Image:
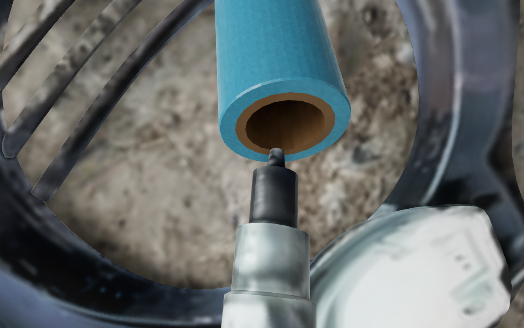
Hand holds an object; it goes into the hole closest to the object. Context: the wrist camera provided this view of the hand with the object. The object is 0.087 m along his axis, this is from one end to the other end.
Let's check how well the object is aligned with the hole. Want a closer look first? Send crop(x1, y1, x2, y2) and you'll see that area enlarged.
crop(160, 8, 480, 328)
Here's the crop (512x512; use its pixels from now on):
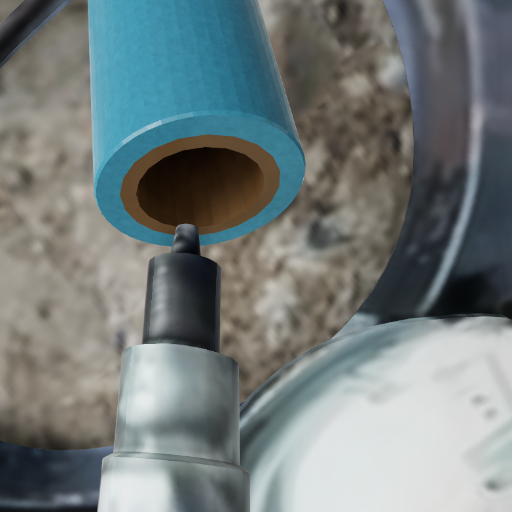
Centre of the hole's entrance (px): (200, 191)
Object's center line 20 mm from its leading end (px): (182, 339)
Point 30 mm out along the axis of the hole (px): (225, 351)
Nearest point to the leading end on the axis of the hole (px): (204, 216)
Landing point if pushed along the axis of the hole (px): (183, 203)
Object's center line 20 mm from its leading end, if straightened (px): (201, 333)
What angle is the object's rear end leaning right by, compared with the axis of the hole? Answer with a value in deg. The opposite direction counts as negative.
-9
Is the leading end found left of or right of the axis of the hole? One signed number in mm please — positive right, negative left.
-3
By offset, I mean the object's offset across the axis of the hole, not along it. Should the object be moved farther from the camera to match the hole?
No
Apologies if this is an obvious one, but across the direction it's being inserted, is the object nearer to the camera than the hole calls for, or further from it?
further
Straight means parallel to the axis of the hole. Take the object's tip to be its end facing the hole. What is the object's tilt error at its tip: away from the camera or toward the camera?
The tip is off by 5° toward the camera.
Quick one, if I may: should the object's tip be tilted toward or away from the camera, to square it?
Away
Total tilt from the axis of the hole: 11 deg
